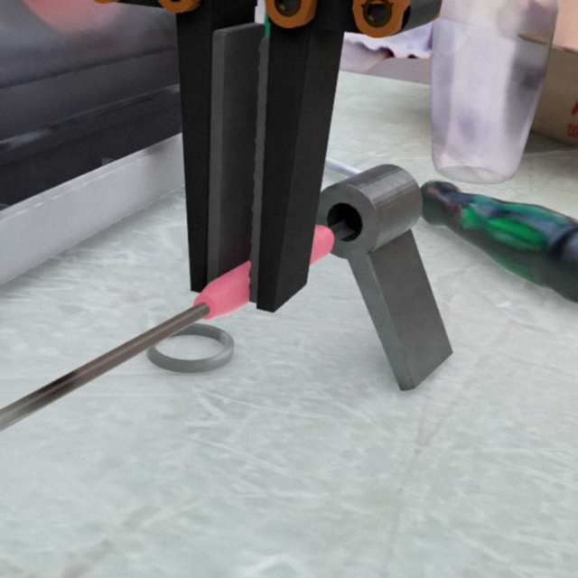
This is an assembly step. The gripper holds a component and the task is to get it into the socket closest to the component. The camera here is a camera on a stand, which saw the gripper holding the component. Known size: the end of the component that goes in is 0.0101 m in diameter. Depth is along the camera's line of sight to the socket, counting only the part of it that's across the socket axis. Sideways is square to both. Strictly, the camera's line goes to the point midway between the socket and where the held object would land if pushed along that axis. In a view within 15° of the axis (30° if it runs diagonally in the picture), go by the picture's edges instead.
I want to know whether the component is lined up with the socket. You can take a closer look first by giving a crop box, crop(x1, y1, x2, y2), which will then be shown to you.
crop(270, 190, 370, 290)
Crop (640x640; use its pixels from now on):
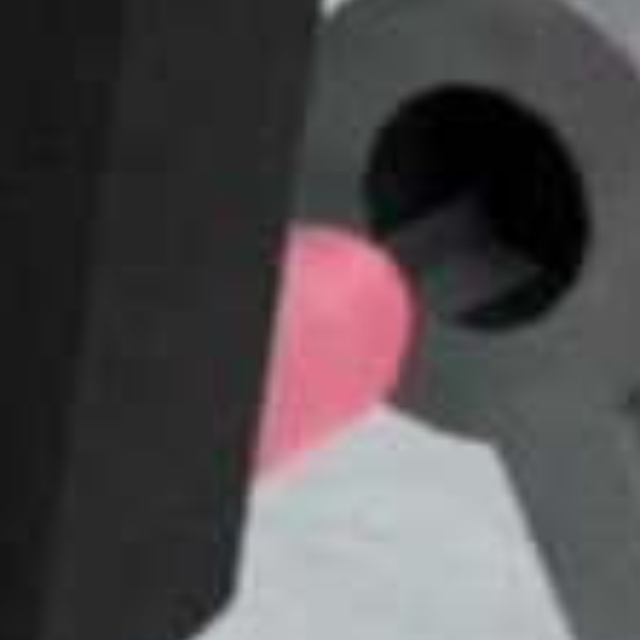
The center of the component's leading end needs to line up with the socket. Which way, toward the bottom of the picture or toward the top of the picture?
Up
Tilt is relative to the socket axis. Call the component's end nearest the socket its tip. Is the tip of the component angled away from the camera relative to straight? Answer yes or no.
yes
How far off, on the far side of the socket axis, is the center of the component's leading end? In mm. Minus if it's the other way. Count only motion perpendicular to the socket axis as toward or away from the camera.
1.1
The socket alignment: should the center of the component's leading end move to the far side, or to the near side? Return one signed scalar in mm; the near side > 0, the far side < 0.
1.1
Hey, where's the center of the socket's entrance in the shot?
x=474, y=208
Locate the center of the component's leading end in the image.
x=344, y=305
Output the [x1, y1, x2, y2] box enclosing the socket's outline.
[364, 82, 587, 333]
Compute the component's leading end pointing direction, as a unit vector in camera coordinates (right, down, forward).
[0.44, -0.27, 0.86]
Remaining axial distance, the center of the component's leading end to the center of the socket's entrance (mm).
12.2 mm
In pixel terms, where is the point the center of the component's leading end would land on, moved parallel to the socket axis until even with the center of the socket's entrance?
x=469, y=241
